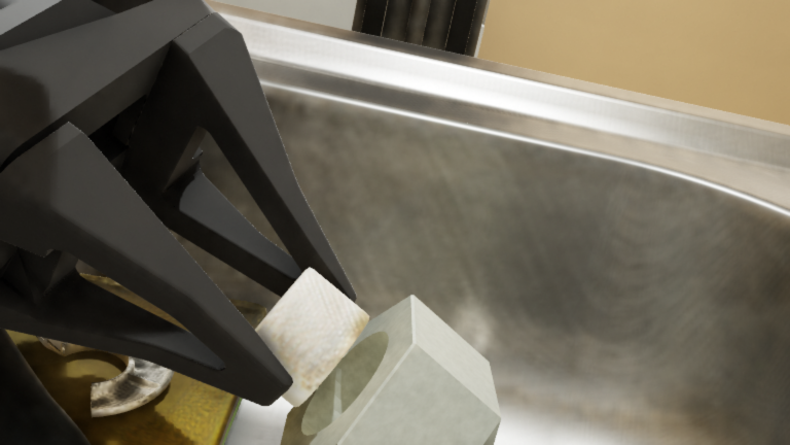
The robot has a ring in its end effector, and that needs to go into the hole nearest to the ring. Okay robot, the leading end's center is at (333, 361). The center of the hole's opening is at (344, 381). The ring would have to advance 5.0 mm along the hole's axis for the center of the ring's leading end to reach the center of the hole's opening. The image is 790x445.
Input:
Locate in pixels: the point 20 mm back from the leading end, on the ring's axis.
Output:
(272, 311)
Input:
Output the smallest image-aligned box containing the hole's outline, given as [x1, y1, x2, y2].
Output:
[301, 331, 388, 435]
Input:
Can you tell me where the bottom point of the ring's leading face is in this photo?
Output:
(295, 408)
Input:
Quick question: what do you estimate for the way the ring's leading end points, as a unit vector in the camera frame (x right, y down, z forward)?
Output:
[0.77, 0.64, 0.03]
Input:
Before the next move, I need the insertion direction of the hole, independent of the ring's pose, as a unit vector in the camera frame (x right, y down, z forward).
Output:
[0.72, 0.66, 0.21]
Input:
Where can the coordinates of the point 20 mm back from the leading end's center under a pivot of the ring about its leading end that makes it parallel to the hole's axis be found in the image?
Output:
(274, 311)
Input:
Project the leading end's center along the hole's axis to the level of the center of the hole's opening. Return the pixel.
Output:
(348, 374)
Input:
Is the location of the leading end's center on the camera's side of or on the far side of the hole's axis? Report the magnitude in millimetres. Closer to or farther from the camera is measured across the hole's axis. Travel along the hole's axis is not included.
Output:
far side, 2 mm
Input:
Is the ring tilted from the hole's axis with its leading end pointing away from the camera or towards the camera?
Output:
towards
